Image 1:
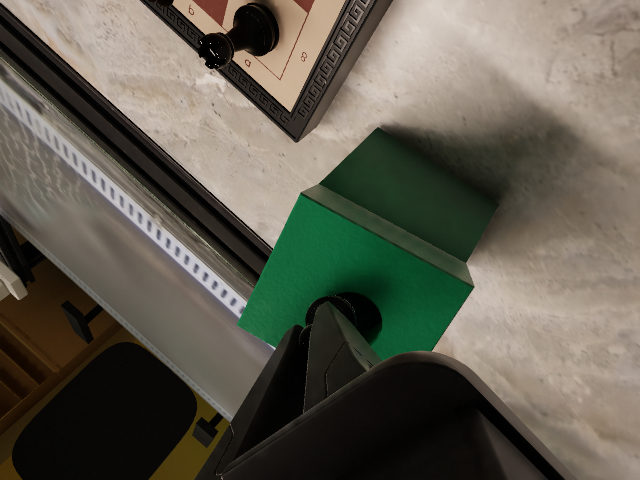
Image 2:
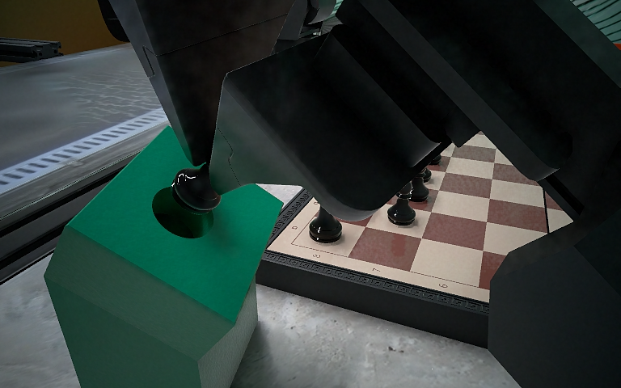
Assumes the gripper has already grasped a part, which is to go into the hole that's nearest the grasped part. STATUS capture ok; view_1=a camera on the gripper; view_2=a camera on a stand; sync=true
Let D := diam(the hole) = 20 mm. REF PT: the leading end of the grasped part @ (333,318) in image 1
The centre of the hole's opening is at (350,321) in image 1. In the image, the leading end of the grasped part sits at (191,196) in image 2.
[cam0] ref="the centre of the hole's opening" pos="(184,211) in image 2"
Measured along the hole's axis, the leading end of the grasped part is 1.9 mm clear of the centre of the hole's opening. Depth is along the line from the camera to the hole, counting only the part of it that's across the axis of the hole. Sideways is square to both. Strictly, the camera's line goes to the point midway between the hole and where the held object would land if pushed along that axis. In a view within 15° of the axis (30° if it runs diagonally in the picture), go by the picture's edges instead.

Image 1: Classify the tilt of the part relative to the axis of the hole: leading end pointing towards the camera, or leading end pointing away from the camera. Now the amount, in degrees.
away, 5.1°
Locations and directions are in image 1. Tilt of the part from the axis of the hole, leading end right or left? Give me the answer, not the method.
right
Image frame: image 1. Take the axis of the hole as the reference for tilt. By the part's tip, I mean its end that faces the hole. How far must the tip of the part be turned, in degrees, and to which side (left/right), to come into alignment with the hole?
6.0 degrees, left
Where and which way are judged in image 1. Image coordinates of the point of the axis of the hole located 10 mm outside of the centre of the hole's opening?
(345,335)
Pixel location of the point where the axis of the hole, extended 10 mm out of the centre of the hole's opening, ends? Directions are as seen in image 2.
(197,192)
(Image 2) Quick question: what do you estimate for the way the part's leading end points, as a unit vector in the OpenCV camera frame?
[-0.64, 0.63, 0.45]
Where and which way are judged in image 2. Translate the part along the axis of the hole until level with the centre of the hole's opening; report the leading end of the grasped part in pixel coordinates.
(188,200)
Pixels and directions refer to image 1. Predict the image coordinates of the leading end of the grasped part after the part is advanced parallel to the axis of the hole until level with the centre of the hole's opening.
(335,315)
